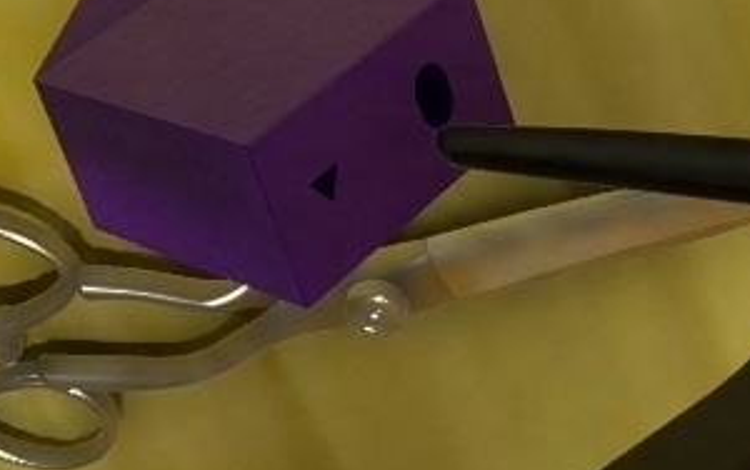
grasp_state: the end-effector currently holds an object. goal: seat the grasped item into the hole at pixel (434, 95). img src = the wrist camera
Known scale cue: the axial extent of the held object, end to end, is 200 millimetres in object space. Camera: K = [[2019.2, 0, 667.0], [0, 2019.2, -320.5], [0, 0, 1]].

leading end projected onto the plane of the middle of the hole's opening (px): [301, 106]
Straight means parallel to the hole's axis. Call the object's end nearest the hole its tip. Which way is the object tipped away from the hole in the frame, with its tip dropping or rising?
dropping
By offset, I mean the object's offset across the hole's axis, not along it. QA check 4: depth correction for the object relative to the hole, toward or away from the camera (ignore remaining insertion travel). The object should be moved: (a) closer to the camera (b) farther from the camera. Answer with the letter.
b
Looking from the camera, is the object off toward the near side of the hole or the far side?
Near side
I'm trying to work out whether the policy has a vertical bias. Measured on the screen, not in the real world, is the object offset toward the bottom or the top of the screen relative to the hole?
Bottom
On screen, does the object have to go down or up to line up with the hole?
Up
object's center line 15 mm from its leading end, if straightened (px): [556, 177]
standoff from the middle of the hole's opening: 19.7 mm
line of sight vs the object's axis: 54°
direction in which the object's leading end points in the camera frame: [-0.86, 0.05, 0.51]
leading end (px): [439, 144]
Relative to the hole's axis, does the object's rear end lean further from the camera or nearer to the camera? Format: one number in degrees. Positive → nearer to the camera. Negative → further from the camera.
-8
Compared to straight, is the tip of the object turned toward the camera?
Yes
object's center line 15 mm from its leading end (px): [575, 156]
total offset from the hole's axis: 17.8 mm
